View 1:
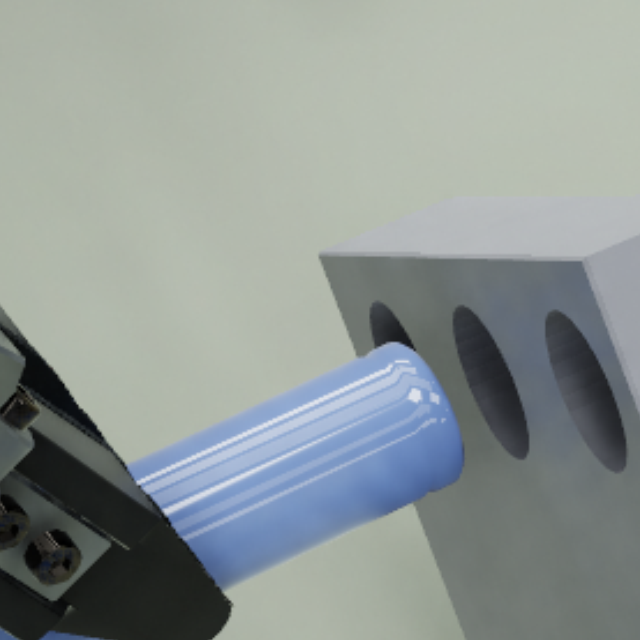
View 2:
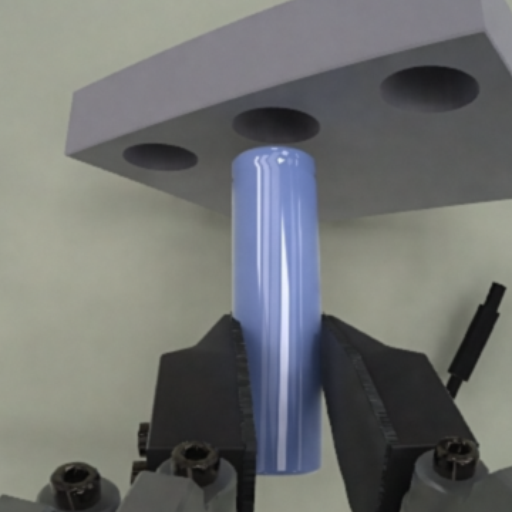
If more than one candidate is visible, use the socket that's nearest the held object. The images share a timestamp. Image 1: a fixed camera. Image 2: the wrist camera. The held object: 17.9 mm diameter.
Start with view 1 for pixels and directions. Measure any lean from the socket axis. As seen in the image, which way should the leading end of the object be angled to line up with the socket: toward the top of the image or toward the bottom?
bottom

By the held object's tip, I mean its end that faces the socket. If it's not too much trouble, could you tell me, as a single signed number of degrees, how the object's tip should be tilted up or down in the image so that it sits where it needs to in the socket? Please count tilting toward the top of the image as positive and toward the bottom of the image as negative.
-2°

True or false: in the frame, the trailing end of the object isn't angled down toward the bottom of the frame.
False

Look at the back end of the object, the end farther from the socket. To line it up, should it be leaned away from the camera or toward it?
Away
